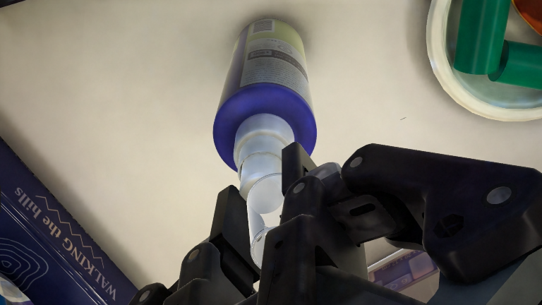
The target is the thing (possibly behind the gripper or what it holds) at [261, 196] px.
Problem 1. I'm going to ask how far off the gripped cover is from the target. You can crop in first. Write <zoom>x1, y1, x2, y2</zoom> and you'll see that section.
<zoom>180, 130, 340, 290</zoom>
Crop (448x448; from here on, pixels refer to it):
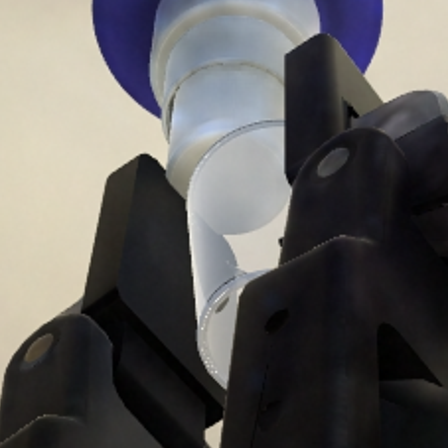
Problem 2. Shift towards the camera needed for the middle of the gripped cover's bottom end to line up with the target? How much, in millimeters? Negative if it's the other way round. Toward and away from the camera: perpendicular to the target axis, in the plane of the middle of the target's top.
0.2
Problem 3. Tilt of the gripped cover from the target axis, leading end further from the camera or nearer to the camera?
Further
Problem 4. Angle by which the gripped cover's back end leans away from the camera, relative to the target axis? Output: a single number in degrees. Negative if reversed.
-4.5
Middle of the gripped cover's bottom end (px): (281, 202)
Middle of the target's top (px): (228, 186)
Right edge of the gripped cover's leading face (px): (377, 205)
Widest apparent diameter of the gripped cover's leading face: 190 px
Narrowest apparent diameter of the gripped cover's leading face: 164 px
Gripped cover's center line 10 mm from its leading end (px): (280, 241)
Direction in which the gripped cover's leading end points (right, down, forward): [0.03, -0.41, 0.91]
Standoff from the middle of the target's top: 3.5 mm
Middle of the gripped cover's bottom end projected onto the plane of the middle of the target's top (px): (281, 188)
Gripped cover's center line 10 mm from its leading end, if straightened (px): (282, 246)
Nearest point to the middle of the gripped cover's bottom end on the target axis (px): (227, 200)
